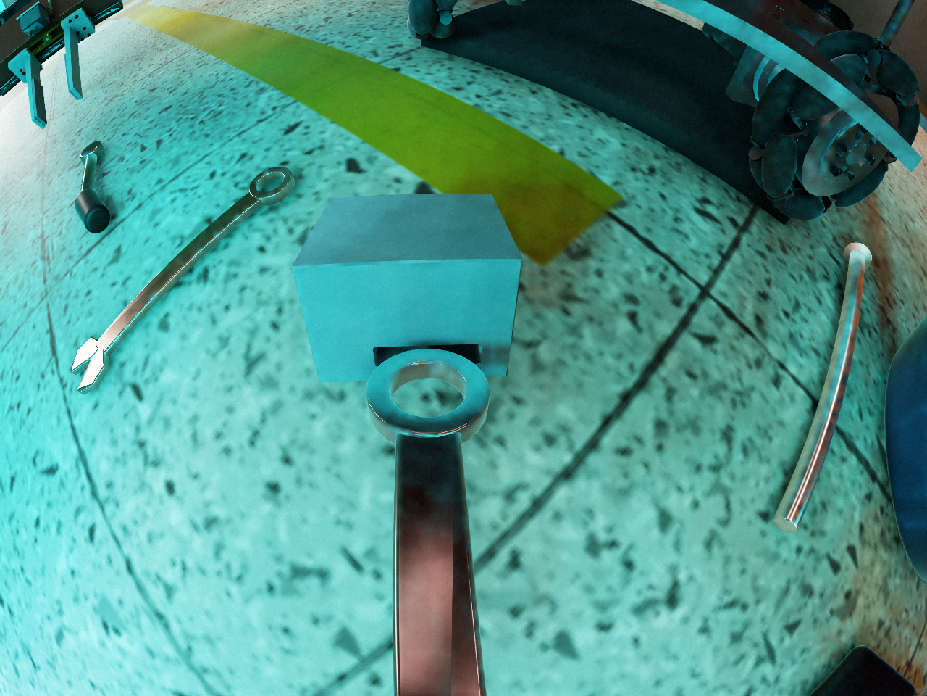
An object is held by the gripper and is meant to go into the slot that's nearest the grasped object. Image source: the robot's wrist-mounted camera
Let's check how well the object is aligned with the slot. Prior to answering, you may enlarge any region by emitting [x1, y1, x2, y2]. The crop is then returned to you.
[110, 176, 630, 696]
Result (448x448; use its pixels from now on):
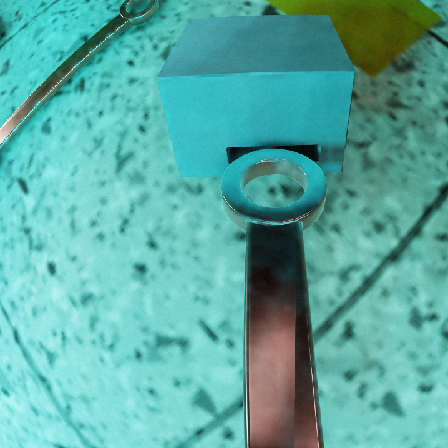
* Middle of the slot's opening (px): x=273, y=154
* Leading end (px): x=273, y=155
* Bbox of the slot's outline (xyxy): [226, 144, 321, 164]
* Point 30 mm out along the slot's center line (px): x=276, y=223
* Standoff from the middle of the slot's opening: 2.9 mm
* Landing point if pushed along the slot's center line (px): x=273, y=150
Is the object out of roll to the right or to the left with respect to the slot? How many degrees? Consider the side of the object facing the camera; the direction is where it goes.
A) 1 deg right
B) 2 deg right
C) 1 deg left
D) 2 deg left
B
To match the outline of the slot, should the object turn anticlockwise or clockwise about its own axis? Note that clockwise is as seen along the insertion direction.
Anticlockwise
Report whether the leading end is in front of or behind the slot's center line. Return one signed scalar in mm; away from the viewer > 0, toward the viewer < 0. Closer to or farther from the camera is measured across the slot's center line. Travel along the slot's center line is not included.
-2.0
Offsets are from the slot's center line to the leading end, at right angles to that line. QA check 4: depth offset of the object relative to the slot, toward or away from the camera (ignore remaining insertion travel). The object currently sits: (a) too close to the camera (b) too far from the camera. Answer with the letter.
a
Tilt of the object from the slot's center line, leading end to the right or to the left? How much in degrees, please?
Right, 1 deg
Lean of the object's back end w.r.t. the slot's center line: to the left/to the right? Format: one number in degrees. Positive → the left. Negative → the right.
1
